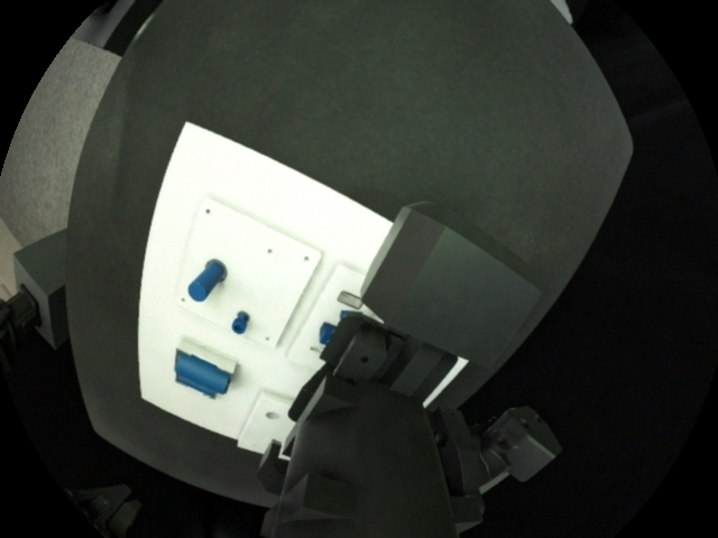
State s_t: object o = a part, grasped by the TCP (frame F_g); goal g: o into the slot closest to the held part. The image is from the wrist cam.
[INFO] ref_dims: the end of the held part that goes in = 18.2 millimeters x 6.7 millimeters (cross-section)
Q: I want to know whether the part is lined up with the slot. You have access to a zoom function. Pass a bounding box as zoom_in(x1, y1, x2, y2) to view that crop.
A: zoom_in(300, 230, 420, 350)
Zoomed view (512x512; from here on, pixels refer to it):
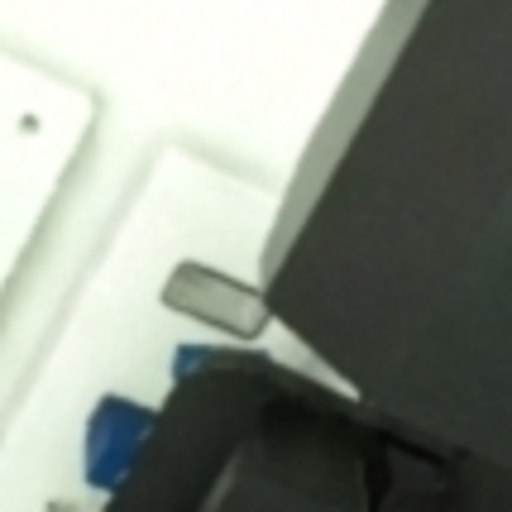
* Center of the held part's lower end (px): (219, 360)
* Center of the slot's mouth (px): (219, 301)
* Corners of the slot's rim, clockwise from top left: (186, 268), (269, 304), (251, 332), (168, 297)
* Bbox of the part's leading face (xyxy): [169, 342, 267, 377]
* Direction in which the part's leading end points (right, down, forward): [-0.27, -0.38, 0.88]
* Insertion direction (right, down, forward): [-0.14, -0.38, 0.92]
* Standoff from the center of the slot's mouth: 19.4 mm
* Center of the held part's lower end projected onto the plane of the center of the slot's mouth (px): (208, 310)
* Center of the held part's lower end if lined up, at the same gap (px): (230, 350)
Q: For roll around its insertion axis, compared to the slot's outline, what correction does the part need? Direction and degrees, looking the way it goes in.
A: Clockwise 16°
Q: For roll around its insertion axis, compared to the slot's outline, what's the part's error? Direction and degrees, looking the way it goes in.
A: Counterclockwise 16°
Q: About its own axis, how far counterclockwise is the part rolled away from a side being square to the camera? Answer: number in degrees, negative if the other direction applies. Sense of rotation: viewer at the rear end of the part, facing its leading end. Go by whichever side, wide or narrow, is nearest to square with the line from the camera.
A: -33
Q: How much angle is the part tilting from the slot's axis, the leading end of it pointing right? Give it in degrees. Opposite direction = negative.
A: -8
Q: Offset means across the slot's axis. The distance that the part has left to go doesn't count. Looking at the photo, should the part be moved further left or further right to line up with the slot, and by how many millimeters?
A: Further right, 2.5 mm
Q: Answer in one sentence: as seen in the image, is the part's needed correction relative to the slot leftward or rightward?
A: Its needed correction is rightward.
